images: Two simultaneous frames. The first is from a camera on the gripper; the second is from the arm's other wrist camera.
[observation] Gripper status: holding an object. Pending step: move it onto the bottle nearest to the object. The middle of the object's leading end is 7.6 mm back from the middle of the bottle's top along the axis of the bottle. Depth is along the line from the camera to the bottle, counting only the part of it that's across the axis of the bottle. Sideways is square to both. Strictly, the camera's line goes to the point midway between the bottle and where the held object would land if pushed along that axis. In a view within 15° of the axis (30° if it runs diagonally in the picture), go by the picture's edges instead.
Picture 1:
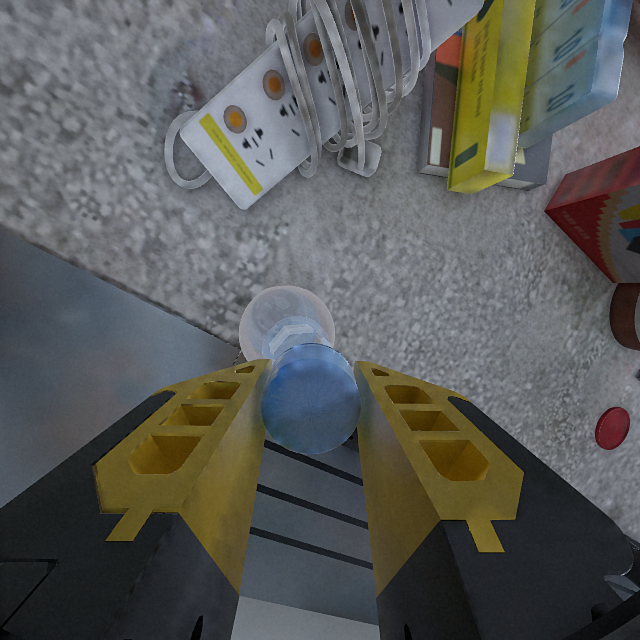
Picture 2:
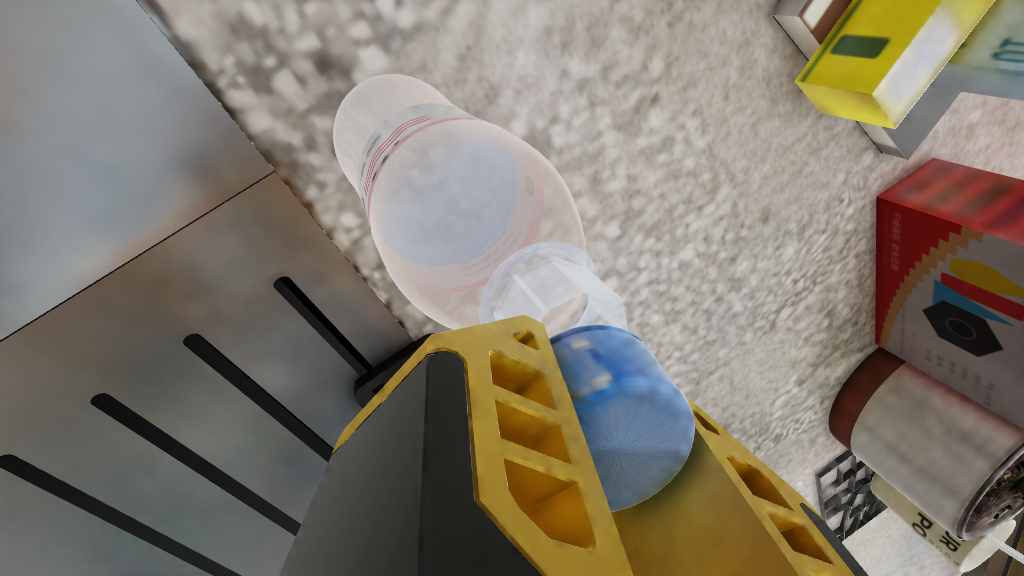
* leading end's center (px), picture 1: (311, 384)
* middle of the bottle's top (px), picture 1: (303, 360)
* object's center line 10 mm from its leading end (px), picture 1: (311, 396)
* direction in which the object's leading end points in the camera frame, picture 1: [-0.02, -0.15, 0.99]
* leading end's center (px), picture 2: (583, 390)
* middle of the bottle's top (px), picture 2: (577, 342)
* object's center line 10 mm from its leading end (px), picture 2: (600, 421)
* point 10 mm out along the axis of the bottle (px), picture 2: (601, 369)
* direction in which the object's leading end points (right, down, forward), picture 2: [-0.19, -0.41, 0.89]
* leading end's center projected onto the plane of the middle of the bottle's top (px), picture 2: (566, 369)
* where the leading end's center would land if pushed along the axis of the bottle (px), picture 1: (307, 377)
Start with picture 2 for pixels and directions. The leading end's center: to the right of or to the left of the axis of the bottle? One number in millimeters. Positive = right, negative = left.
-6
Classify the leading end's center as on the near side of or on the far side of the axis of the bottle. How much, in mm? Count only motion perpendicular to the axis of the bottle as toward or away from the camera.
4 mm to the far side
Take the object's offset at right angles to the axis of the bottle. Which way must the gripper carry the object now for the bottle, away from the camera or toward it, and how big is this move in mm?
Toward the camera, 4 mm.
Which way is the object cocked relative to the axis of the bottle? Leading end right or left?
right
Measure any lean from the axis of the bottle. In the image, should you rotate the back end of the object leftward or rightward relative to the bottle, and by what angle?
Rightward, 6°
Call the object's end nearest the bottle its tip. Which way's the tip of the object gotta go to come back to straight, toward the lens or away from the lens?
Toward
